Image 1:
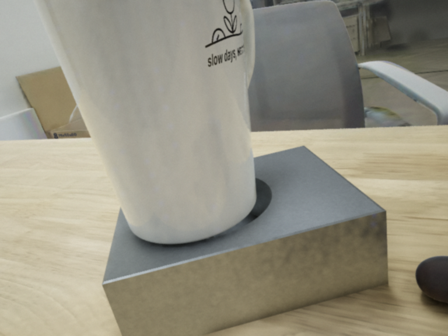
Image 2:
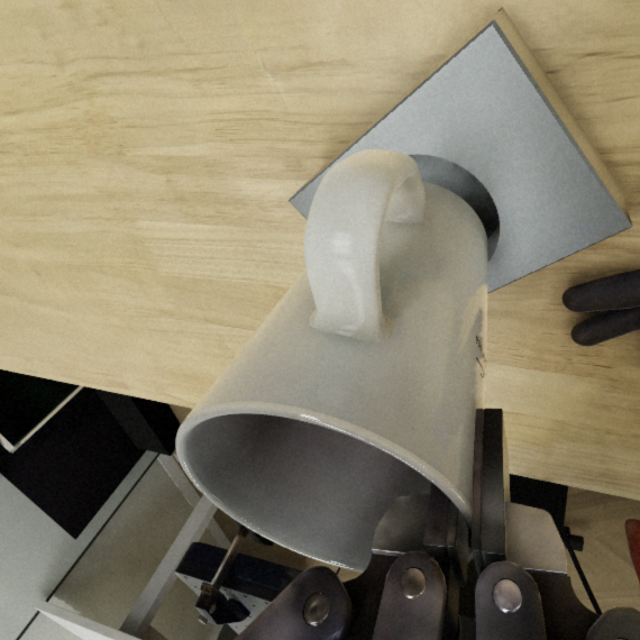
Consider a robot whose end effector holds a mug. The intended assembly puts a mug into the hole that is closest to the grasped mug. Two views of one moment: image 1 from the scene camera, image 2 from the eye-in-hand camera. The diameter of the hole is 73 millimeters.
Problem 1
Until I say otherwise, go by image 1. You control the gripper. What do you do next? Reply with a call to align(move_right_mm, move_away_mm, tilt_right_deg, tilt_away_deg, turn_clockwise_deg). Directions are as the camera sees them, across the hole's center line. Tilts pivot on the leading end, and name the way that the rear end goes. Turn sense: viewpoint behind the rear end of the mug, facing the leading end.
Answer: align(7.1, 4.9, 0, 2, 0)
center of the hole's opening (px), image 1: (205, 202)
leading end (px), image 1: (193, 207)
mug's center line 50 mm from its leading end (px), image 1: (171, 118)
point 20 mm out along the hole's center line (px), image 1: (198, 169)
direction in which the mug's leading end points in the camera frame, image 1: [0.18, 0.90, 0.40]
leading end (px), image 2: (417, 242)
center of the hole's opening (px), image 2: (422, 226)
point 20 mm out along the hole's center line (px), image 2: (412, 249)
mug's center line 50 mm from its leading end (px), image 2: (392, 310)
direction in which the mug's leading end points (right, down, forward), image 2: [0.24, -0.59, 0.77]
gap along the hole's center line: 1.4 mm
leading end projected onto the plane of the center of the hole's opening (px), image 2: (418, 240)
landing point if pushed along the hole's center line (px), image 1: (194, 209)

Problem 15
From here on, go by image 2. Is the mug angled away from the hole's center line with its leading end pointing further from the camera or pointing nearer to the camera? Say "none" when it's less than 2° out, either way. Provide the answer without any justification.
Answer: none
